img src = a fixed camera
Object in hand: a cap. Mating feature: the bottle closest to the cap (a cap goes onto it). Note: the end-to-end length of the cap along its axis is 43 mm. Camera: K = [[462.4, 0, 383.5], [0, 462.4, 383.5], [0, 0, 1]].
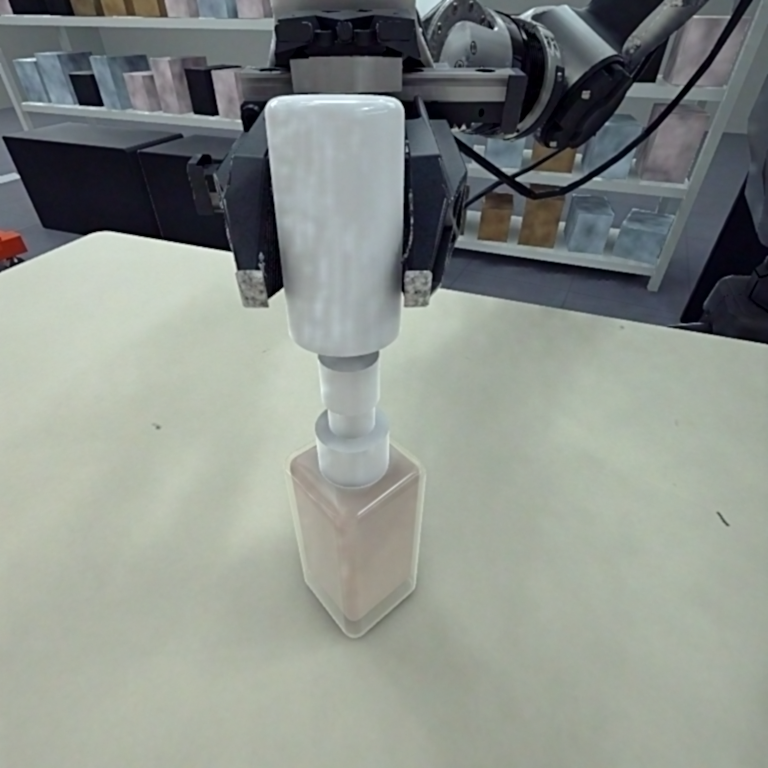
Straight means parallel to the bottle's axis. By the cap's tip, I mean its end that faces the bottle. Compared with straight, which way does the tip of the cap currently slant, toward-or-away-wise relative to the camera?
Toward the camera
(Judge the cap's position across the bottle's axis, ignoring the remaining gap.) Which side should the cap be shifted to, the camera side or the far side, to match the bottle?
The far side, 3.0 mm.
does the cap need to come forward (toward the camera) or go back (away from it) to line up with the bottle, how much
back, 3.0 mm
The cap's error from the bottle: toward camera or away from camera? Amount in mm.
Toward camera, 3.0 mm.
